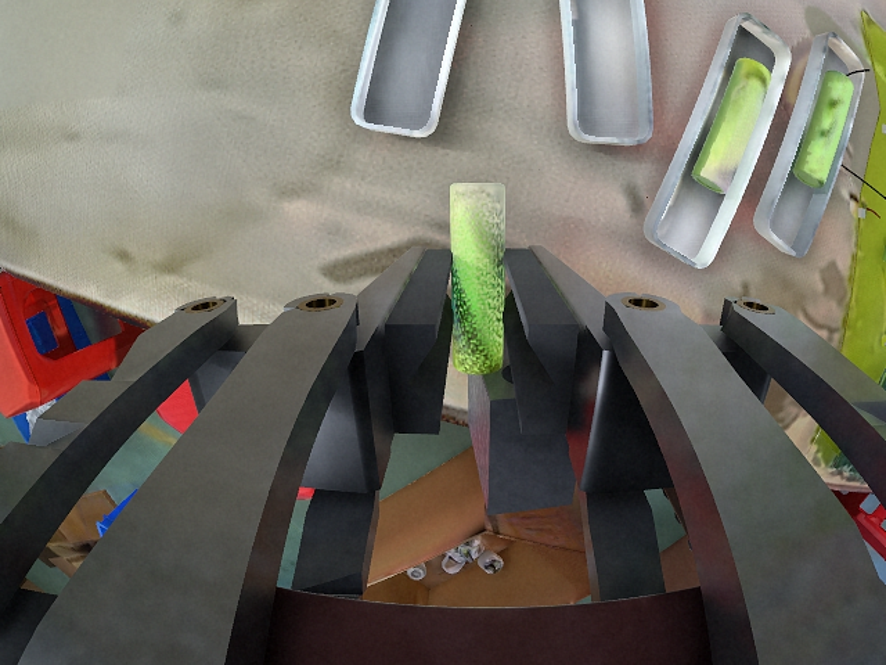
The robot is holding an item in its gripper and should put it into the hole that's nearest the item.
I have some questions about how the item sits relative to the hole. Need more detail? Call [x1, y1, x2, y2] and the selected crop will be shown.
[320, 140, 610, 430]
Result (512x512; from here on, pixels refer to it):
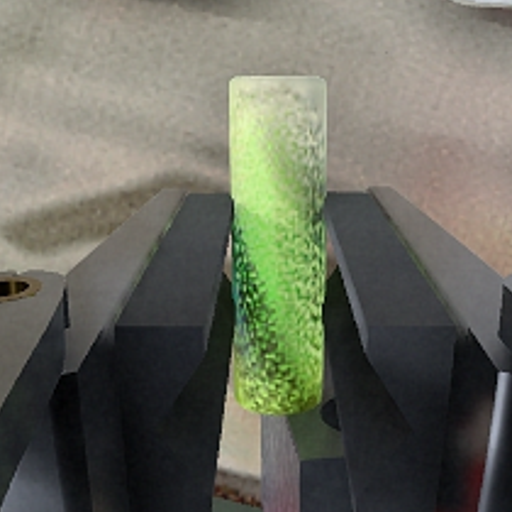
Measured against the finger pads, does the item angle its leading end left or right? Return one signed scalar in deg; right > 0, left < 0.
0
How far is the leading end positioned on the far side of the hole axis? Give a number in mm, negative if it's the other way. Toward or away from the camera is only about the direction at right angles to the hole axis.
1.8
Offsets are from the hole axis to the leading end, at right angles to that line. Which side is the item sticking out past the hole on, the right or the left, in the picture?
left
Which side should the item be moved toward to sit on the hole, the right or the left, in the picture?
right
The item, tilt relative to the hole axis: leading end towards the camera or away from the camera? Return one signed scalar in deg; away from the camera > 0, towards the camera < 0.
-3
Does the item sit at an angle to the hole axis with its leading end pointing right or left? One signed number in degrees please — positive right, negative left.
-1
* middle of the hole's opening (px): [370, 413]
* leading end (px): [278, 399]
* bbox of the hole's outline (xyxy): [319, 391, 421, 437]
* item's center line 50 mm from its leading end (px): [277, 90]
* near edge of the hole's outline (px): [373, 437]
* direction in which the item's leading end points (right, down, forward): [0.02, 0.95, 0.31]
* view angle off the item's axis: 68°
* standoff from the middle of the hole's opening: 1.4 mm
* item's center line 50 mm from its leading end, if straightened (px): [272, 90]
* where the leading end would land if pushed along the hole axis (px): [278, 407]
